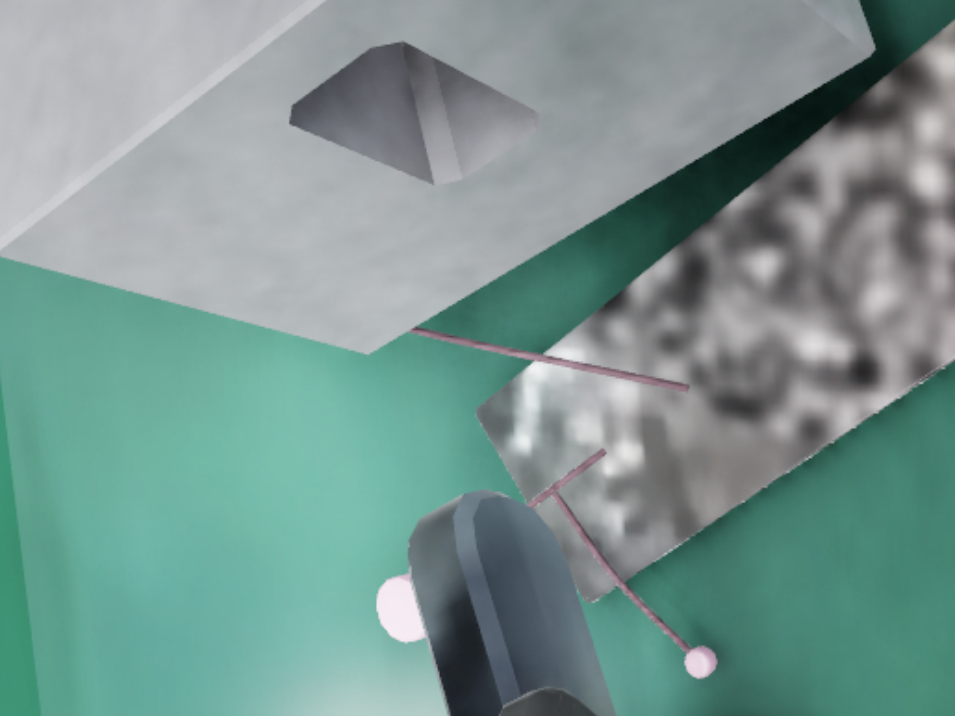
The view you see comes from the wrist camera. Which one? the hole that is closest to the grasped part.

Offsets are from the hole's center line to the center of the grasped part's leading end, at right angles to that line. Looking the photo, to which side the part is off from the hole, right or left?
Left
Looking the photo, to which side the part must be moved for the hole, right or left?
Right
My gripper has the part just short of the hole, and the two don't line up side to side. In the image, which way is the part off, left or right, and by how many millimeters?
Left, 2.4 mm
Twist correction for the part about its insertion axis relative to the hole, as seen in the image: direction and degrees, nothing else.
counterclockwise 3°
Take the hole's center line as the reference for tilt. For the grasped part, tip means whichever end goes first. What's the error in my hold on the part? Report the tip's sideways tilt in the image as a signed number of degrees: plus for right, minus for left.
-4°
